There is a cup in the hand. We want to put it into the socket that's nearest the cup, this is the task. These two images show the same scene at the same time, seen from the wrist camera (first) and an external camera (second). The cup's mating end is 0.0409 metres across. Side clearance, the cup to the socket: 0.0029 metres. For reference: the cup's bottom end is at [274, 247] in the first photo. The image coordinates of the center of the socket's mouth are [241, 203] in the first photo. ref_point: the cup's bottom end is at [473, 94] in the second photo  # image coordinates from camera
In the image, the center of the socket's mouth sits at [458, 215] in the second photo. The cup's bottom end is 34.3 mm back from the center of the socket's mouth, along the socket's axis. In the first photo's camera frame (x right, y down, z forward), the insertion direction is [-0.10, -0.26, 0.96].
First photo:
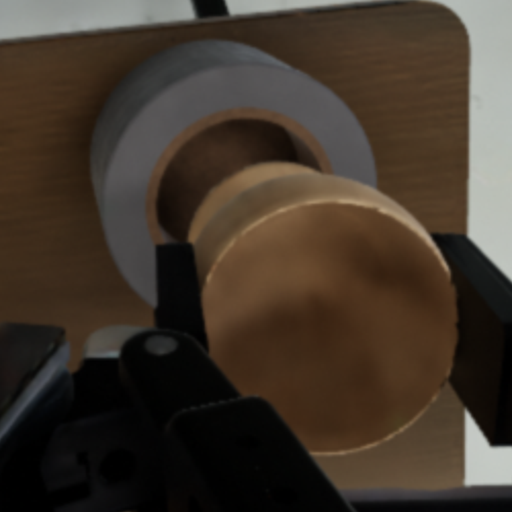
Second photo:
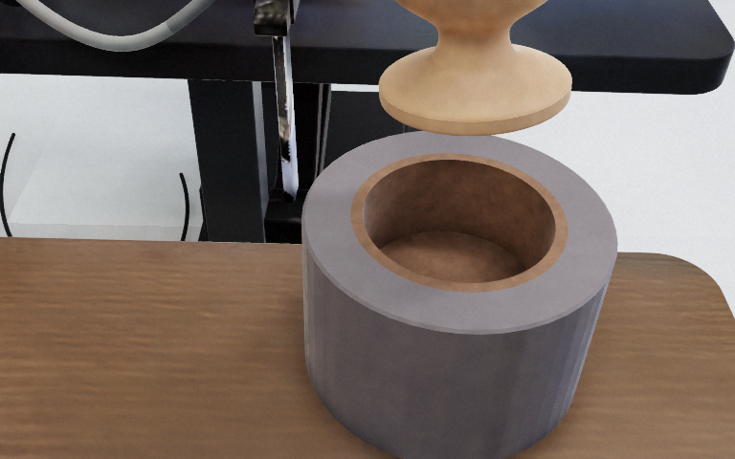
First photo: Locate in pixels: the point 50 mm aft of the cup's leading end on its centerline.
[318, 315]
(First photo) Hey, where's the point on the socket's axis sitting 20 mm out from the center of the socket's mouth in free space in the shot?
[260, 227]
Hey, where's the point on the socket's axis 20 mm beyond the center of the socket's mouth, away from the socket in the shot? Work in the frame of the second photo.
[467, 148]
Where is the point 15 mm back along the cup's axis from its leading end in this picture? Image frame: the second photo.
[473, 27]
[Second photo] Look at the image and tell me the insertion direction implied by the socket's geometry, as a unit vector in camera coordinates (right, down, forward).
[-0.03, 0.76, 0.65]
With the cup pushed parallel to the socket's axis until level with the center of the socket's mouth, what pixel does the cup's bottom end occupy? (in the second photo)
[457, 216]
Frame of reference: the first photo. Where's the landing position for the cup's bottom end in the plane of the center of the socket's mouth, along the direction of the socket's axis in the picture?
[240, 203]
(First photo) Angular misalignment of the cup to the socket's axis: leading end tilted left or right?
right
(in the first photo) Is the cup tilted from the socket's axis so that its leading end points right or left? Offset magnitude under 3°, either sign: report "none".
right
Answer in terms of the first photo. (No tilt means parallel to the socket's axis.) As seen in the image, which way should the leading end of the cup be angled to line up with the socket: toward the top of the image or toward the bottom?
top
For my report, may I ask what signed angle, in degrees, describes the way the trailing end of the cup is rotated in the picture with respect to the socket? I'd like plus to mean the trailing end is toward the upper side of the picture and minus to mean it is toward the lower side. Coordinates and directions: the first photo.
+7°
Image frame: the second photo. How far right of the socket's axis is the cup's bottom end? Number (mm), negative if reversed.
-0.2
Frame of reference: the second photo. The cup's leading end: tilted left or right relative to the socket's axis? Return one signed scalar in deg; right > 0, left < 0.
7
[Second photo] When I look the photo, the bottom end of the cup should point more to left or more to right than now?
left
